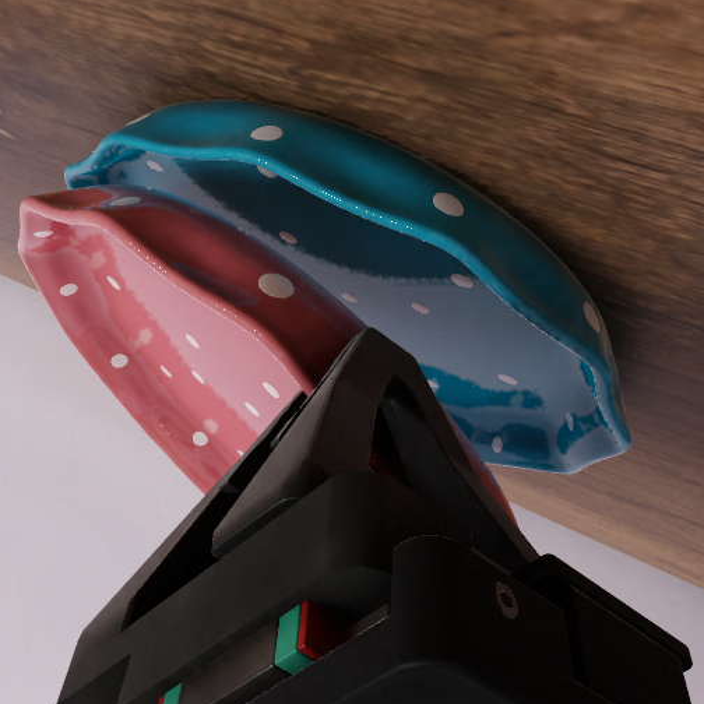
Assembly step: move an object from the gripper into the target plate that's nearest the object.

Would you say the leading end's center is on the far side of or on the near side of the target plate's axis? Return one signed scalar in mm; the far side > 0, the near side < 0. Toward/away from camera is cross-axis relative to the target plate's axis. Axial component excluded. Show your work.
Leading end at (285, 394), target plate at (322, 327)
Gap along the axis ≈ 26.2 mm
Pushed straight in, it lands at (321, 325)
Its miss has a component of 1.2 px to the near side
Scale that way ≈ 0.92 px/mm
Offset = 1.2 / 0.92 = 1.3 mm
Answer: -1.3

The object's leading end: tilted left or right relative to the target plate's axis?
Right

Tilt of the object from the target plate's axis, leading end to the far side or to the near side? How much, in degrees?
Far side, 5°
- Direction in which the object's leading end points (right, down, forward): [0.64, -0.61, 0.47]
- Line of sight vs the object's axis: 73°
